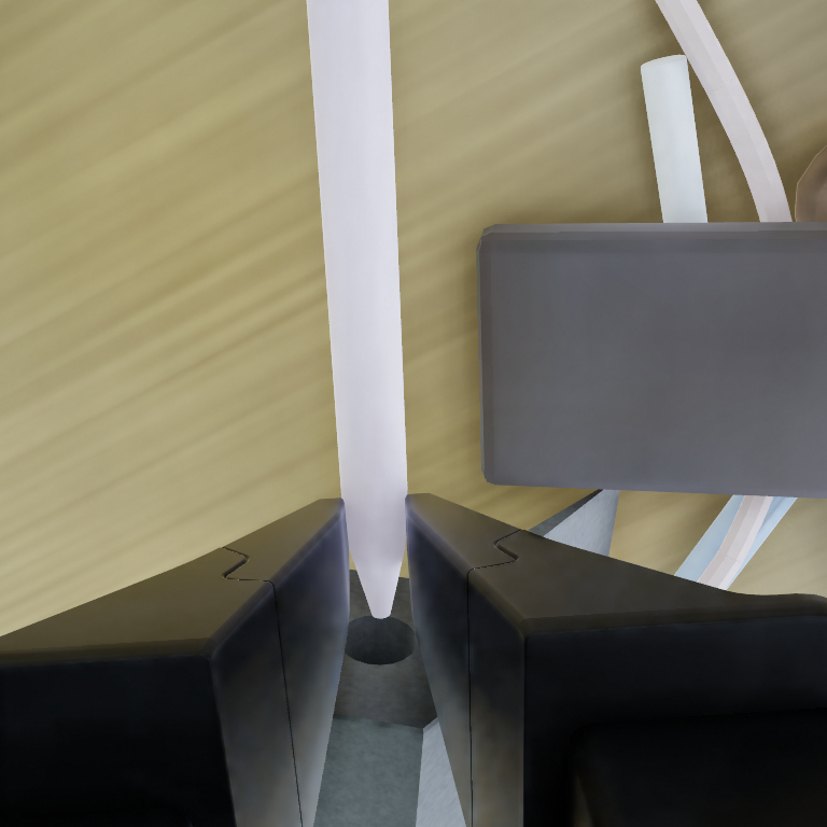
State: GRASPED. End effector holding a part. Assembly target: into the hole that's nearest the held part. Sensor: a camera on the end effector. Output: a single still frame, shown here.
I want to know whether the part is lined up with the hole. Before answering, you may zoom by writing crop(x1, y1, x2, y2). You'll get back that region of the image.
crop(280, 450, 570, 740)
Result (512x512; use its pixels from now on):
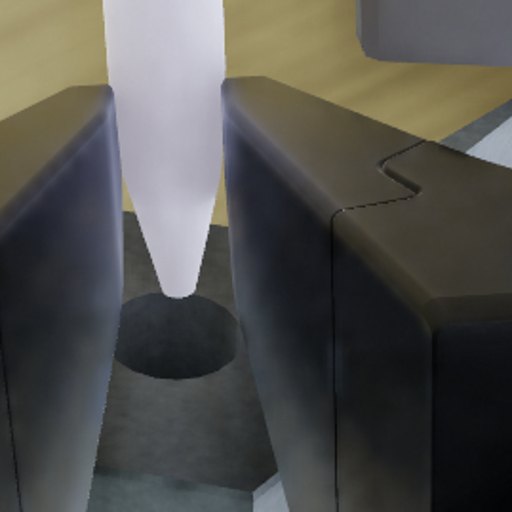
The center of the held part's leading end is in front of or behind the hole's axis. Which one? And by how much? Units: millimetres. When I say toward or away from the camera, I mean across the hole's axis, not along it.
3.7 mm behind
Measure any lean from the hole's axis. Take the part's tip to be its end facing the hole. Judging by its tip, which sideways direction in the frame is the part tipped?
Right
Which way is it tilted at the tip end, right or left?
right
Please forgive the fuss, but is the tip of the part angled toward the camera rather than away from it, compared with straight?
Yes
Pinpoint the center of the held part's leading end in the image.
(178,288)
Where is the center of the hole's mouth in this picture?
(173,334)
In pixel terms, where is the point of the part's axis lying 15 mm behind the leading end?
(171,143)
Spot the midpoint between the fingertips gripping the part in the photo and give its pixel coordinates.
(183,118)
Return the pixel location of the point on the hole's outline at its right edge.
(242,337)
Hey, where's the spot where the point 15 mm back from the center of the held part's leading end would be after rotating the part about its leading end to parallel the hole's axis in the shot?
(186,146)
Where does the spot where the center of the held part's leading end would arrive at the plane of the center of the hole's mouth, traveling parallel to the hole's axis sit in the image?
(177,308)
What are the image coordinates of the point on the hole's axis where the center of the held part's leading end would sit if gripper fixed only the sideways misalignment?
(174,313)
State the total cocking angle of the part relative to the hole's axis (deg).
5
